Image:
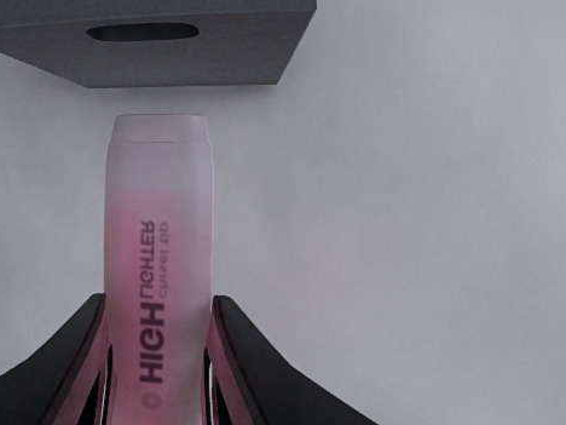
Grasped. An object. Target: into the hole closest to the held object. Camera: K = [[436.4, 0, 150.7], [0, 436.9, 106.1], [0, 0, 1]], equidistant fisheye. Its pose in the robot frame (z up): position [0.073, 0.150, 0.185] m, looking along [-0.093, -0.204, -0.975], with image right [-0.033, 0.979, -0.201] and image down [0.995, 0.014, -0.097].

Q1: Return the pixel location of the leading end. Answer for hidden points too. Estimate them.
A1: (160, 115)
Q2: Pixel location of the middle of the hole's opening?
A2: (142, 32)
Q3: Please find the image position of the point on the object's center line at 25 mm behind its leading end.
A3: (158, 226)
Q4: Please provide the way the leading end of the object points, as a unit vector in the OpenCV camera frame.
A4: [0.01, -0.99, 0.11]
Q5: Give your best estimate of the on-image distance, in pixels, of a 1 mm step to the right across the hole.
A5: 4.3
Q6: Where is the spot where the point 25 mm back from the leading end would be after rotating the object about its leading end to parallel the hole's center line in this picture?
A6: (159, 226)
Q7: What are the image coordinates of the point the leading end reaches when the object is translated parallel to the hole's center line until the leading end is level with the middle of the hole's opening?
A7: (160, 30)
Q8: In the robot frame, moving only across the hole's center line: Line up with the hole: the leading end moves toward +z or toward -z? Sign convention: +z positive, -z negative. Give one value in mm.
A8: -0.9
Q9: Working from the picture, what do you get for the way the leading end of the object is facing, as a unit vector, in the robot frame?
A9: [-1.00, -0.02, -0.02]
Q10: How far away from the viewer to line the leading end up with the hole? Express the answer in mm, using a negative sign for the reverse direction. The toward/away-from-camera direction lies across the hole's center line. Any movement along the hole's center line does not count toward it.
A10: 1.7
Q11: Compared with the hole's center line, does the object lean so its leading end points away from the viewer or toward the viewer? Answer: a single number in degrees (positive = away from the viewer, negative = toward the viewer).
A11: 1
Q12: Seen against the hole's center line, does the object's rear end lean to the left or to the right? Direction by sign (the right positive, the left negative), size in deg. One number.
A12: -1
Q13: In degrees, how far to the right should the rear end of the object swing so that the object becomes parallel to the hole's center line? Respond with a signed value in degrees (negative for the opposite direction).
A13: 1
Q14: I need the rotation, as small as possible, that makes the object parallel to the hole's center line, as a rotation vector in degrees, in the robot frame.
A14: [0, 1, 0]
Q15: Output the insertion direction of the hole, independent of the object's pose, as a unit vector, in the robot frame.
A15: [-1.00, -0.03, 0.00]
